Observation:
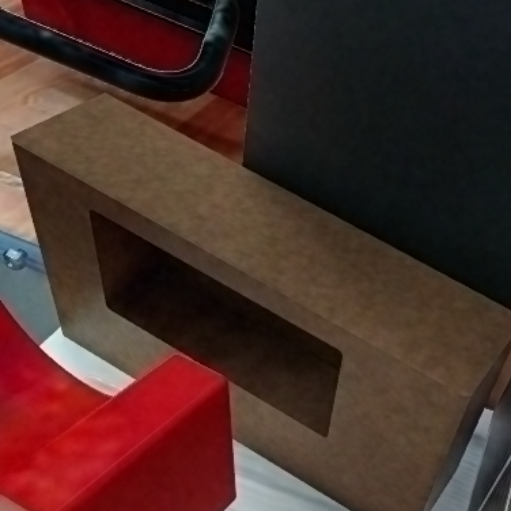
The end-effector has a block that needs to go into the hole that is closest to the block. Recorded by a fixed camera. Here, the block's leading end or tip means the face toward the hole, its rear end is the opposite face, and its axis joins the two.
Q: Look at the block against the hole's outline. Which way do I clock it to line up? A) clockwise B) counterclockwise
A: A
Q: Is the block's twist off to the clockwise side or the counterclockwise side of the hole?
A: counterclockwise
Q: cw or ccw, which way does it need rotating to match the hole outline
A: cw
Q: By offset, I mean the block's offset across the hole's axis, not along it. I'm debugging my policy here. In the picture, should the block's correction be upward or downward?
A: Downward
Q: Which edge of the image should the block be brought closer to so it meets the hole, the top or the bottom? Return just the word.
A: bottom
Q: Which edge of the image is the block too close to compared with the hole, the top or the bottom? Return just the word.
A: top
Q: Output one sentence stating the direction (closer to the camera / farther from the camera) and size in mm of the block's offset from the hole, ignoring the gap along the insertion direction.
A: The block is 14.2 mm closer to the camera.
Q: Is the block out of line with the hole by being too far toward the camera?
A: Yes
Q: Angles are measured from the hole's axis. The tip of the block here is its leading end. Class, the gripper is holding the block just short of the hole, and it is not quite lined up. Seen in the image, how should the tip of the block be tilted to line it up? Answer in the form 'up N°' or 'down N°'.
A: up 3°
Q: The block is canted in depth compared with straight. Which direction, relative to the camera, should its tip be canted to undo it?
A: Toward the camera
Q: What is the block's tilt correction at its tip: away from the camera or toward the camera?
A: The tip needs 3° toward the camera.
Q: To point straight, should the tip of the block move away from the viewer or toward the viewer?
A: toward
